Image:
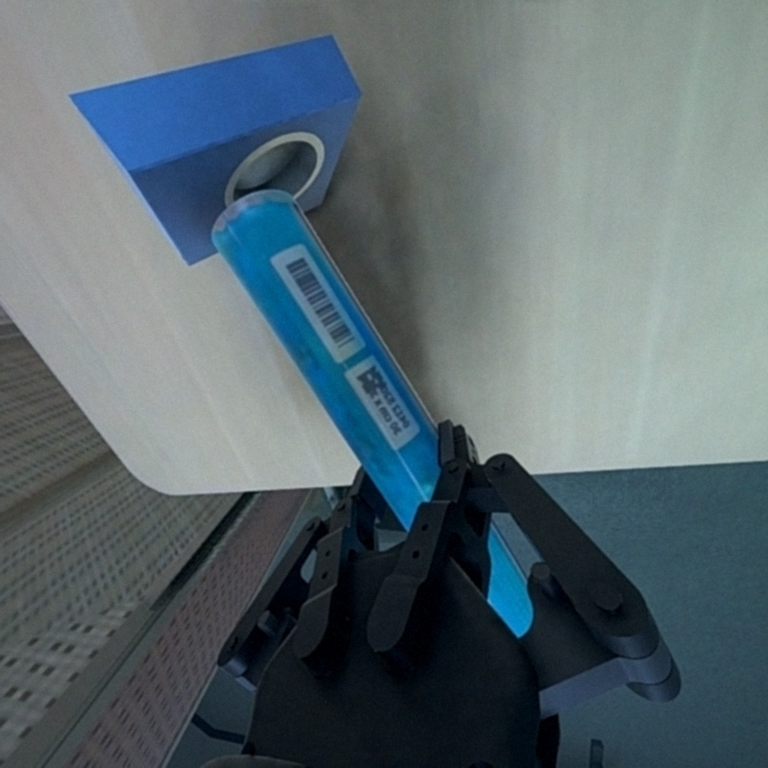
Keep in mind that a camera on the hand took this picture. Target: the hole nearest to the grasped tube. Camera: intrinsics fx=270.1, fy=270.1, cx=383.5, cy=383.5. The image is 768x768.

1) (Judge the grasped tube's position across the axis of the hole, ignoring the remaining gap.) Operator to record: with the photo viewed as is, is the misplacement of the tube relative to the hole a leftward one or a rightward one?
Leftward

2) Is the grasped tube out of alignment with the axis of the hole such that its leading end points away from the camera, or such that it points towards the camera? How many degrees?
away, 5 degrees

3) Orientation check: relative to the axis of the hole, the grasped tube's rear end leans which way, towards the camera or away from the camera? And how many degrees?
towards, 5 degrees

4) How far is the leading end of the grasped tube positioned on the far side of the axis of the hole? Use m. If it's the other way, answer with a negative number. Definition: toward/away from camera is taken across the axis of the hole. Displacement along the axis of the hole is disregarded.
-0.005

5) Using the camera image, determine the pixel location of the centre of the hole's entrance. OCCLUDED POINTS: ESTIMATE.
[277, 181]

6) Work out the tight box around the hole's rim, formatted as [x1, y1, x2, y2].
[233, 140, 317, 213]

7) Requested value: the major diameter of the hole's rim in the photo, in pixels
97 px

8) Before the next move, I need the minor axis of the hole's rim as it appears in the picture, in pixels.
53 px

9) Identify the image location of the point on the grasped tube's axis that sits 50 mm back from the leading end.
[316, 316]

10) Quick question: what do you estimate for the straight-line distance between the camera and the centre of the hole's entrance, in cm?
16.7 cm

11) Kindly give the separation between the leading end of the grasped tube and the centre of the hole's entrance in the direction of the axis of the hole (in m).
0.011 m

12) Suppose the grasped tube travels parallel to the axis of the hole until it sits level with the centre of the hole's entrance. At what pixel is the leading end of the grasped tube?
[239, 199]
